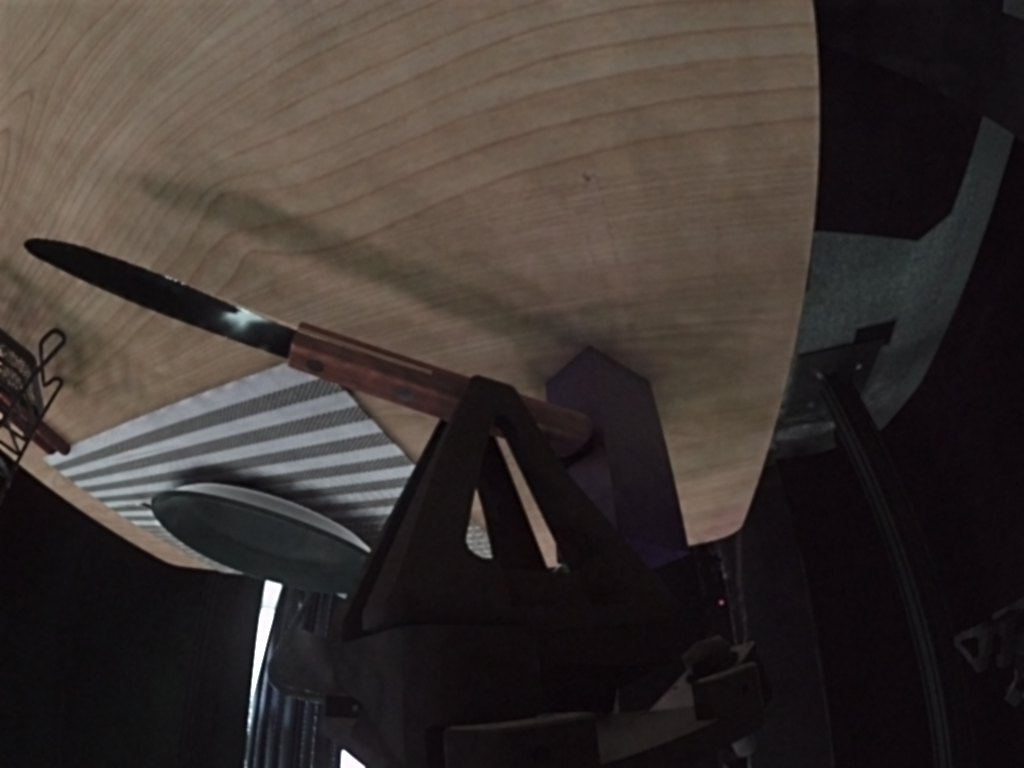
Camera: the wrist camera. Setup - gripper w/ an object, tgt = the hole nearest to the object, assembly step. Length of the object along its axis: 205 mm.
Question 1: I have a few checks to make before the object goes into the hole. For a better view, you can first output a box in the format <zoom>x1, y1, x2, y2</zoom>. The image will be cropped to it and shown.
<zoom>530, 370, 650, 490</zoom>
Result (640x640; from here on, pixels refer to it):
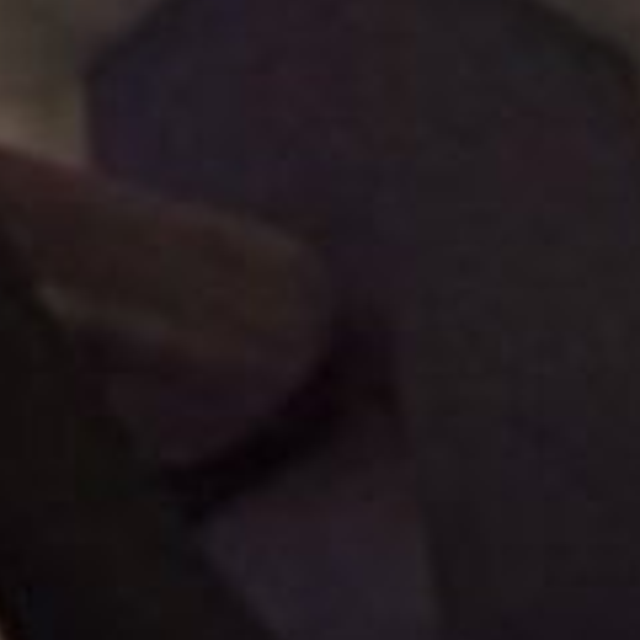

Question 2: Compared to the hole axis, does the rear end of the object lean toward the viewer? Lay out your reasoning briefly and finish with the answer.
Leading end at (276, 366)
10 mm back along its center line: (150, 326)
If it were straight, that would be at (160, 315)
The difference has a component of 5.6 px away from the viewer
At about 8.89 px/mm, that's 5.6 / 8.89 = 0.6 mm
Its rear end leans asin(0.6 / 10) = 3° that way, so its leading end points toward the viewer
=> No

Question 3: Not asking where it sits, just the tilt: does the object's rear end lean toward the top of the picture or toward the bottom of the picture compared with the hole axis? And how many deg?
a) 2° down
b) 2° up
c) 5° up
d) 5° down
d
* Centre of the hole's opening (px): (242, 420)
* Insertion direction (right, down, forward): [0.81, 0.39, 0.44]
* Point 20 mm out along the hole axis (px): (5, 320)
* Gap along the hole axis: 1.8 mm
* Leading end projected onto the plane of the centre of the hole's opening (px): (295, 374)
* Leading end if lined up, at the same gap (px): (223, 411)
